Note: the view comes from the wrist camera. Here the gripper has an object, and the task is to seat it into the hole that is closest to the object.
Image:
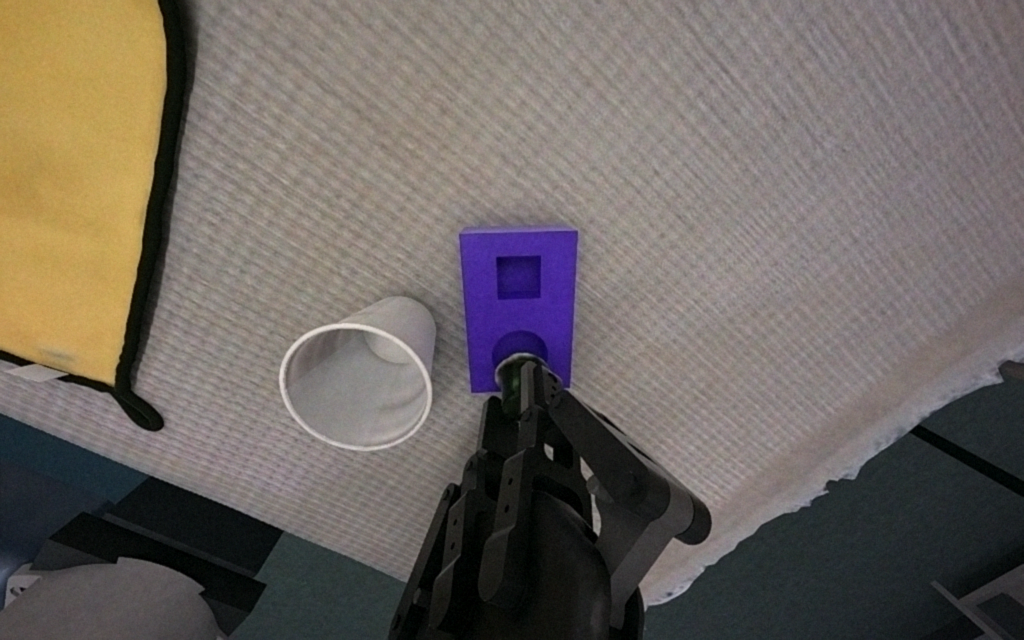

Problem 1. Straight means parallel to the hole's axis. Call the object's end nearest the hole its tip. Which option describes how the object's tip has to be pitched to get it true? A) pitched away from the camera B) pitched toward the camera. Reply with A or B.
A

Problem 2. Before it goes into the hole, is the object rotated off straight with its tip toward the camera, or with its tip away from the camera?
It's rotated with its tip toward the camera.

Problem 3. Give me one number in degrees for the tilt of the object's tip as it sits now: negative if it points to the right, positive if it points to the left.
-5°

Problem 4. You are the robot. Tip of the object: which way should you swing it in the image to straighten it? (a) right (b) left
b

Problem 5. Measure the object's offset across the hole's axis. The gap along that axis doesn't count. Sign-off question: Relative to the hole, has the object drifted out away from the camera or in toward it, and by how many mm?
Out away from the camera, 6.0 mm

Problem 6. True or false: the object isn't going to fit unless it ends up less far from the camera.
True
